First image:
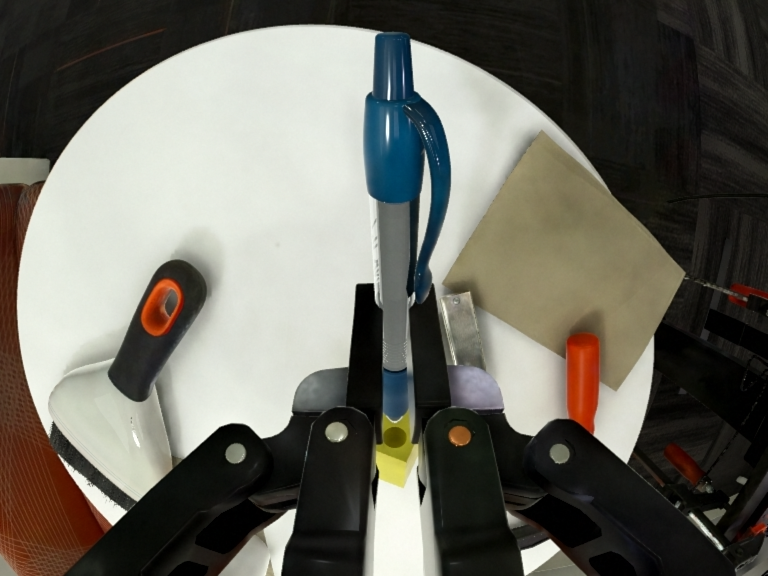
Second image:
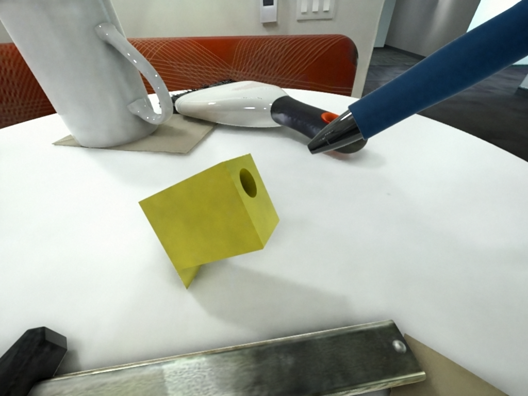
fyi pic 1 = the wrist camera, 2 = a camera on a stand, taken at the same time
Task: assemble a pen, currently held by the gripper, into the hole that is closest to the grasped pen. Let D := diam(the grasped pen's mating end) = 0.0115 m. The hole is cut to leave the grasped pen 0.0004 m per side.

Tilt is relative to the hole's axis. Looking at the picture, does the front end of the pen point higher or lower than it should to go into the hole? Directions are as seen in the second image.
lower
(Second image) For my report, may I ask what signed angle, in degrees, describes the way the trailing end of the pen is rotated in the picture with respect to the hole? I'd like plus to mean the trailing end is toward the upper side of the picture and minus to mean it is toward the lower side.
+6.6°
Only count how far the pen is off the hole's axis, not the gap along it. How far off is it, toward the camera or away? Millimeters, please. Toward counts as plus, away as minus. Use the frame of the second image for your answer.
+1 mm
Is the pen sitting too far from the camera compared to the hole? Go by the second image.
No
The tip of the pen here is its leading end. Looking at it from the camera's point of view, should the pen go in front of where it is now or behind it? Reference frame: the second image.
behind
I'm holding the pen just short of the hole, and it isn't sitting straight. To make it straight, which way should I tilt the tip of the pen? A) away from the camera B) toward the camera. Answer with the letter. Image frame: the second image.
B
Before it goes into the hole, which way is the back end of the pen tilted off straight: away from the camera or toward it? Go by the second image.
The back end is tilted 3.2° toward the camera.
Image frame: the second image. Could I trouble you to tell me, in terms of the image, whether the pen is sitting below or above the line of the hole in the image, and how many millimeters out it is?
Above, 3 mm
